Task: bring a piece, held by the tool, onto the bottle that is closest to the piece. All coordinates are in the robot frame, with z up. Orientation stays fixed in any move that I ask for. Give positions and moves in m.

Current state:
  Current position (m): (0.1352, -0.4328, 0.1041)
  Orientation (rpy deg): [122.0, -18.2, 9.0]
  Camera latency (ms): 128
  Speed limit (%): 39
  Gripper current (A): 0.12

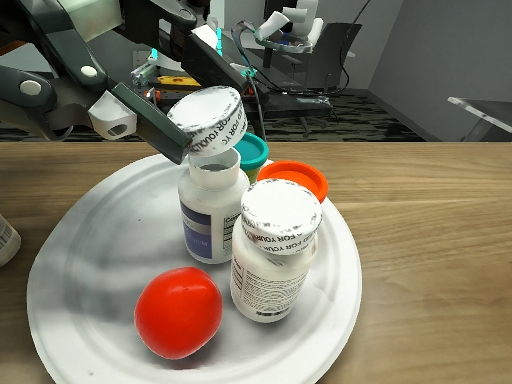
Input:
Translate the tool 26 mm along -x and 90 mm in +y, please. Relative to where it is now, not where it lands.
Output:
(-0.0260, 0.0900, 0.0000)
